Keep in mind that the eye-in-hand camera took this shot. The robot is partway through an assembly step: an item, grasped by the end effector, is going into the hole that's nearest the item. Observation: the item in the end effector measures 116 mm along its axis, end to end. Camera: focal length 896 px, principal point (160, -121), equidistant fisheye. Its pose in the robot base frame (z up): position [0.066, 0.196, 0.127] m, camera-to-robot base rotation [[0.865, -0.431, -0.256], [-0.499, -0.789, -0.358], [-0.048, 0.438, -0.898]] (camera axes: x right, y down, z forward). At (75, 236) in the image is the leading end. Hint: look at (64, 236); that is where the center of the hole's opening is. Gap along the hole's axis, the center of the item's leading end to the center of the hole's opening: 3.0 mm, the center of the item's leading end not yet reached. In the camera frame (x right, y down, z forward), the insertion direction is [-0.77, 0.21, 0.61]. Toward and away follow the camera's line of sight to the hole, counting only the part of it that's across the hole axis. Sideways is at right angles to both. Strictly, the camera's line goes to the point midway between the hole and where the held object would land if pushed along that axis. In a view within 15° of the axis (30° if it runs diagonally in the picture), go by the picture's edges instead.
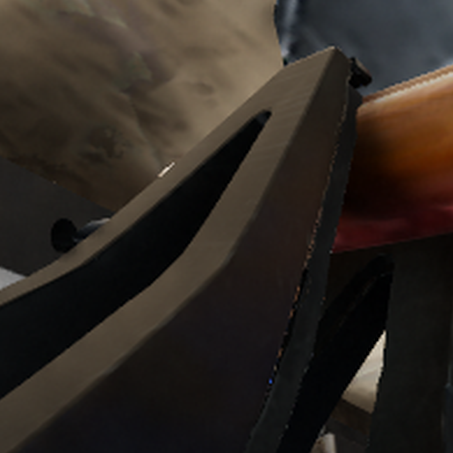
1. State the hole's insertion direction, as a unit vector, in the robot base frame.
[-0.91, 0.00, -0.42]
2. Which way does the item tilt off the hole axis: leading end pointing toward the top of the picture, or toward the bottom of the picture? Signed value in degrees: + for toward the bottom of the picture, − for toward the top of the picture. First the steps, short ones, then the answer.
Leading end at (75, 236)
50 mm back along its center line: (222, 209)
If it were straight, that would be at (303, 248)
The difference has a component of 35.4 px toward the top of the picture
At about 6.55 px/mm, that's 35.4 / 6.55 = 5.4 mm
Its rear end leans asin(5.4 / 50) = 6° that way, so its leading end points toward the bottom of the picture
Answer: 6
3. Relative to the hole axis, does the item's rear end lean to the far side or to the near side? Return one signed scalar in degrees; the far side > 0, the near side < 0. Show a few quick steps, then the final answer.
If it were straight, the item would be seen about 45° from end-on
It's seen about 25° from end-on
Its rear end leans 45 - 25 = 20° to the near side, so its leading end points to the far side
Answer: -20
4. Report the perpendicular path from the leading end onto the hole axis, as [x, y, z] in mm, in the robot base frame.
[0.0, 0.0, 0.1]
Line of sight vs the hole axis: 44°
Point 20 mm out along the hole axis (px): (142, 242)
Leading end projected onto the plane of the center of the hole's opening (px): (64, 235)
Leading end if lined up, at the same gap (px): (75, 237)
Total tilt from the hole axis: 21°
